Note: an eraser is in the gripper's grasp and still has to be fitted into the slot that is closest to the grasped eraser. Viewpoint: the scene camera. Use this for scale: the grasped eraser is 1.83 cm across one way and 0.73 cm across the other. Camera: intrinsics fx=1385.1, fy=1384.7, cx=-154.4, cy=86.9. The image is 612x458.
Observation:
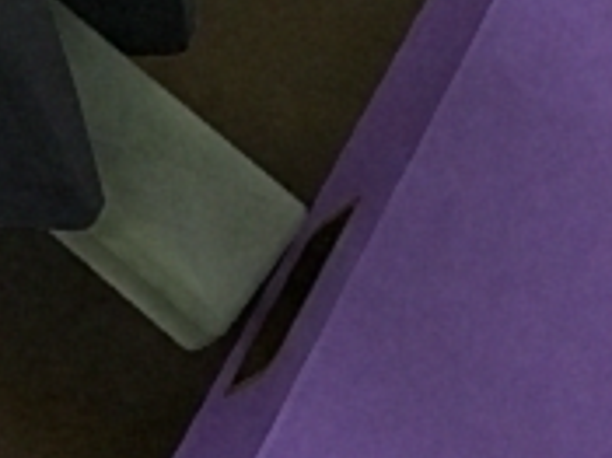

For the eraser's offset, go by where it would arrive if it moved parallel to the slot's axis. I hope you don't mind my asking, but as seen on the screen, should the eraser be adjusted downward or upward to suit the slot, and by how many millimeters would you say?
Upward, 1 mm

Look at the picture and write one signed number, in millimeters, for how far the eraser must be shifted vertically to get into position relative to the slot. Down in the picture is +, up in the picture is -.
-1 mm

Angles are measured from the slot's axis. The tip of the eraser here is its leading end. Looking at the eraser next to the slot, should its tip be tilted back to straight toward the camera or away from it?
Its tip should be tilted back away from the camera.

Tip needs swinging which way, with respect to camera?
Away from the camera.

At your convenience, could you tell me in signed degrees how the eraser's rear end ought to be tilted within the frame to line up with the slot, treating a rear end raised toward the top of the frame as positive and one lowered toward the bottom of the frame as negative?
-5°

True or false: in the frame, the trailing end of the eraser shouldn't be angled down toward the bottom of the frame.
False
